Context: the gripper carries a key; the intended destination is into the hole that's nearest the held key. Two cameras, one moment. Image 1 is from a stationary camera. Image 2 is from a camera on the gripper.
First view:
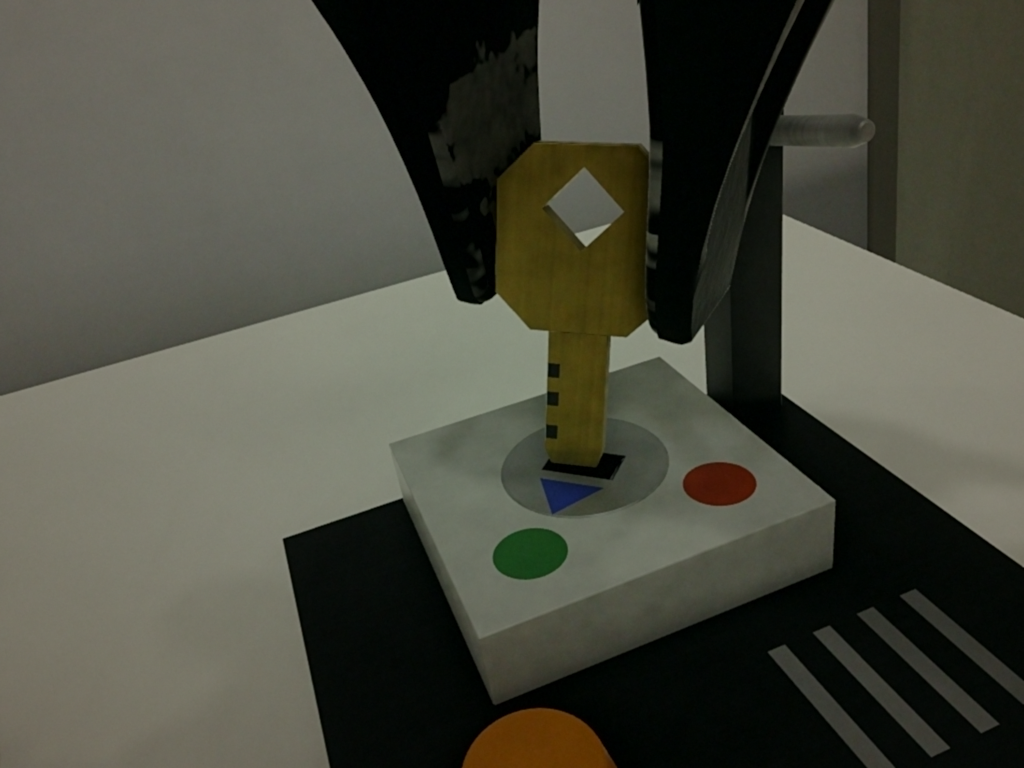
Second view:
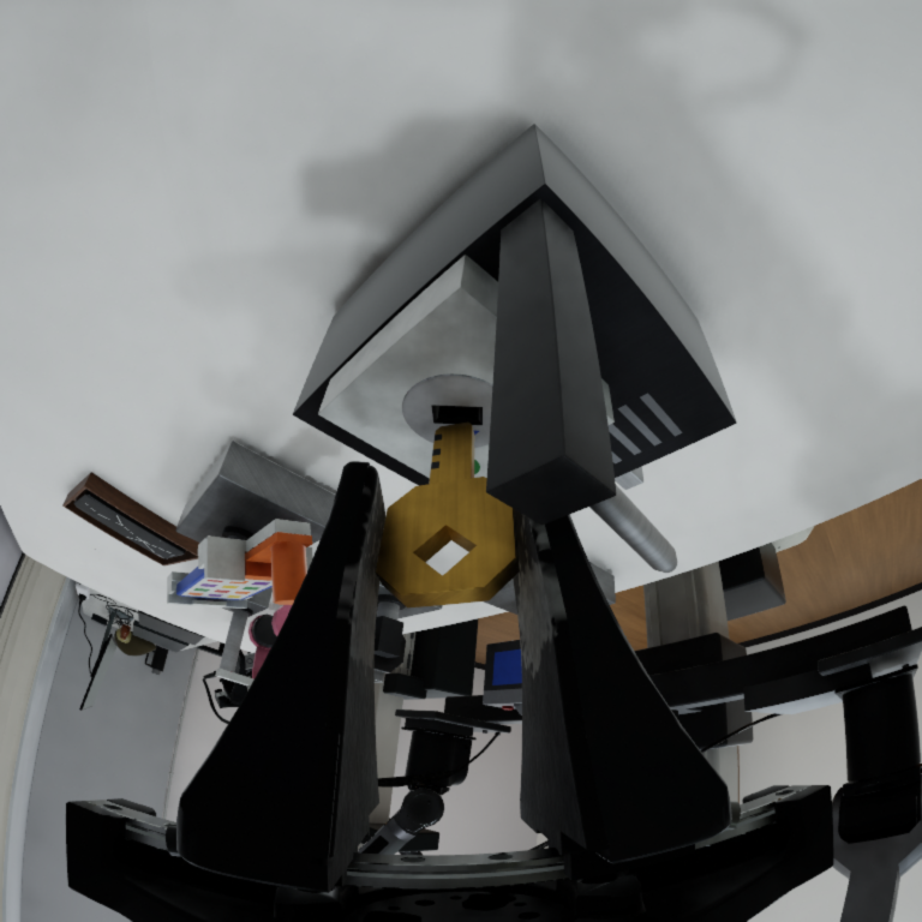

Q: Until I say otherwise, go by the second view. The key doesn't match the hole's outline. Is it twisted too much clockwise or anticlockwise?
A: anticlockwise
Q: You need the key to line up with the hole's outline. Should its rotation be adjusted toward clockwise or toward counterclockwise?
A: It should be adjusted toward clockwise.
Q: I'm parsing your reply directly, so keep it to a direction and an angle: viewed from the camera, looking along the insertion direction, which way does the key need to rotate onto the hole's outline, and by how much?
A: clockwise 11°
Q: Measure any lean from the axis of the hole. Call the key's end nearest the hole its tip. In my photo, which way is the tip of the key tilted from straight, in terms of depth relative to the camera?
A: Away from the camera
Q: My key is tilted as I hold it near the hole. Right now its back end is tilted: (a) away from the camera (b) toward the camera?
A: b
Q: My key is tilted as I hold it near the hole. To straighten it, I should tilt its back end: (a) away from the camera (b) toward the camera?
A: a
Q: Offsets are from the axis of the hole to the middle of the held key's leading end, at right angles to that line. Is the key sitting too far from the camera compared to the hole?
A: Yes
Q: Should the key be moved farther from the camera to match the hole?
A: No
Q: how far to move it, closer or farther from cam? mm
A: closer, 2.8 mm
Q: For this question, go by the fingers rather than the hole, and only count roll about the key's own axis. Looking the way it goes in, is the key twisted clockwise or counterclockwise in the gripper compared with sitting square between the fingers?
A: It's twisted counterclockwise in the gripper.
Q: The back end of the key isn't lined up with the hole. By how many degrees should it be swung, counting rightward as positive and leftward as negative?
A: -2°
